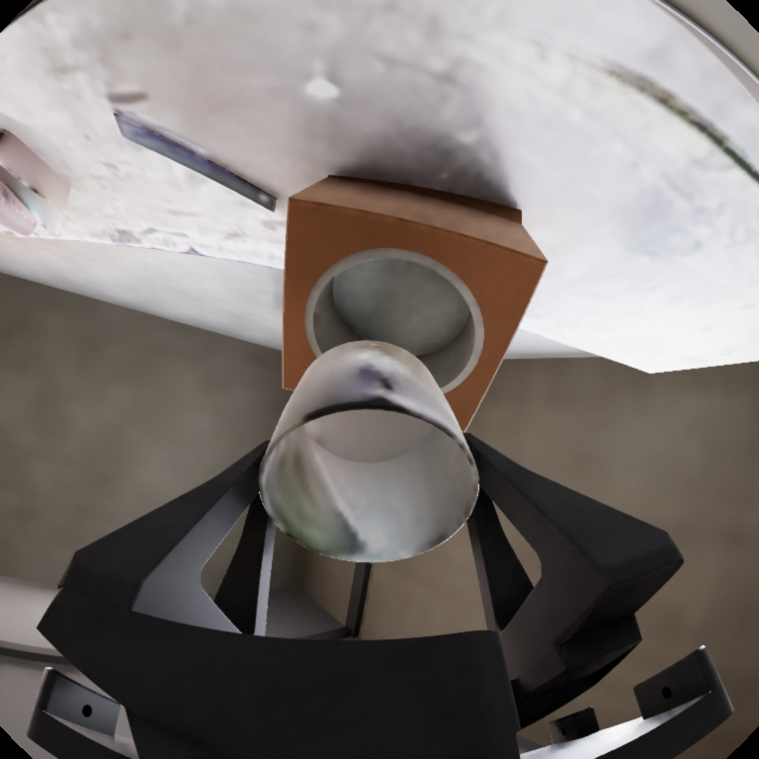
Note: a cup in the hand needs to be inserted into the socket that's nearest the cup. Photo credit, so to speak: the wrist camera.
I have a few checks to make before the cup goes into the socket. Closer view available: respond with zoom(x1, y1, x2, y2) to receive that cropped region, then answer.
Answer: zoom(160, 140, 550, 530)
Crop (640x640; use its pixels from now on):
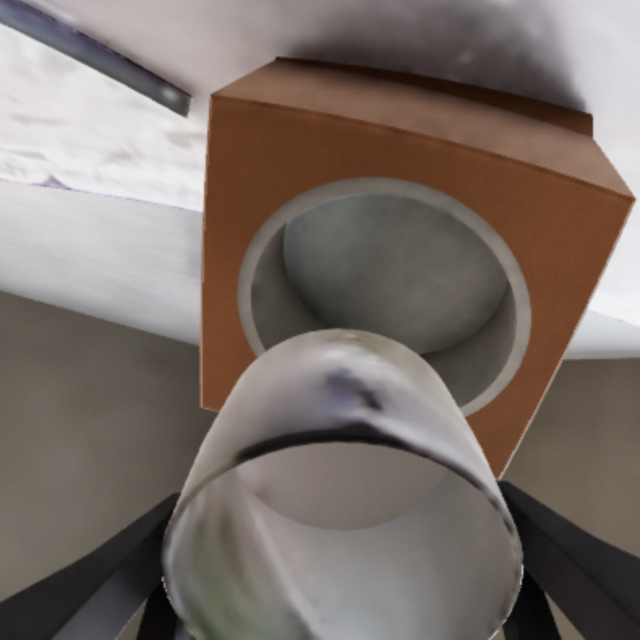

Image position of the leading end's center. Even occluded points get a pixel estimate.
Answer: (341, 437)

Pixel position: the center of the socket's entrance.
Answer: (382, 321)

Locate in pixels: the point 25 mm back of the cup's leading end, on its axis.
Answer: (342, 499)

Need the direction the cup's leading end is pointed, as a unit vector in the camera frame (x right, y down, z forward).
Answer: [-0.03, -0.45, 0.89]

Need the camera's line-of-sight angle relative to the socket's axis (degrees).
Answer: 34

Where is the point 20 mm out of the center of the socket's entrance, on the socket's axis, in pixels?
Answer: (370, 371)

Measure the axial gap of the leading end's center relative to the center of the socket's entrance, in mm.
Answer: 20

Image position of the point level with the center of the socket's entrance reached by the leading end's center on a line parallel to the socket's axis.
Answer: (354, 386)

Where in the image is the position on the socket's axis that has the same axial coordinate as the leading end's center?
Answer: (370, 370)

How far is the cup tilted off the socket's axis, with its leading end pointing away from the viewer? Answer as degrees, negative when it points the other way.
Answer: 16

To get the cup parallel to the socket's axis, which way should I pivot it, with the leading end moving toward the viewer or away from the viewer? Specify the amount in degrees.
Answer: 16° toward

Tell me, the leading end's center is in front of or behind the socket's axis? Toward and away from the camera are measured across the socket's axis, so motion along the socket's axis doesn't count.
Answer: behind

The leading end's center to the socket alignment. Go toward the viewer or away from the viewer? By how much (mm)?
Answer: 23 mm toward

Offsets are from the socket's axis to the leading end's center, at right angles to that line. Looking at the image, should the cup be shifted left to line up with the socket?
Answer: No
